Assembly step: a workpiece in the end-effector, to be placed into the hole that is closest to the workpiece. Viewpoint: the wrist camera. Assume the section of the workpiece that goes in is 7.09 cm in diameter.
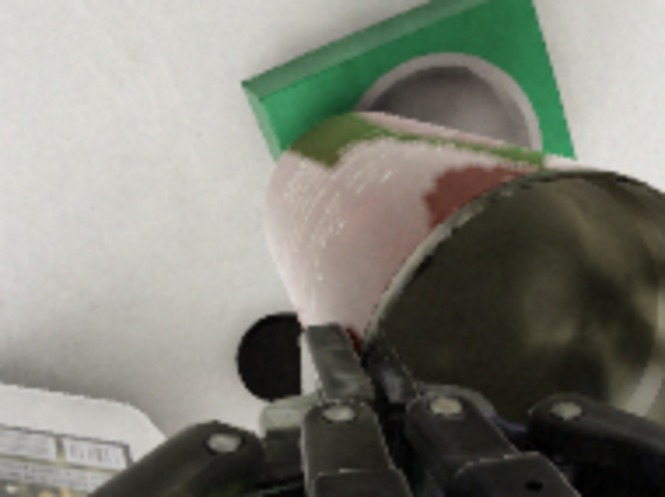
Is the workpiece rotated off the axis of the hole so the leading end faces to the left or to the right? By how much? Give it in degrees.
right, 1.1 degrees
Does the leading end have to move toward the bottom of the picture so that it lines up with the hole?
no
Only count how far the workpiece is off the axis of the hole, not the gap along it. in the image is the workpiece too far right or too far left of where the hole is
too far left
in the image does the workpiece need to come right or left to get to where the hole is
right
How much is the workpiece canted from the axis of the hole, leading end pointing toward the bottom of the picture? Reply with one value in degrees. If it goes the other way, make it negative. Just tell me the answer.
3.4
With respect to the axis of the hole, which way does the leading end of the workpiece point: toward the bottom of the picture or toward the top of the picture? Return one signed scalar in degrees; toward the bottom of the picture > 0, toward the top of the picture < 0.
3.4
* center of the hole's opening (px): (443, 166)
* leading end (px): (359, 209)
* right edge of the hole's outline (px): (531, 166)
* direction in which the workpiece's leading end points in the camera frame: [-0.11, -0.36, 0.93]
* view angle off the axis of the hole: 27.9 degrees
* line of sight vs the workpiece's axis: 22.2 degrees
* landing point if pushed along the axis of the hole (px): (356, 206)
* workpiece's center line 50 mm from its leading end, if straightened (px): (410, 260)
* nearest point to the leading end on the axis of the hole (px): (447, 168)
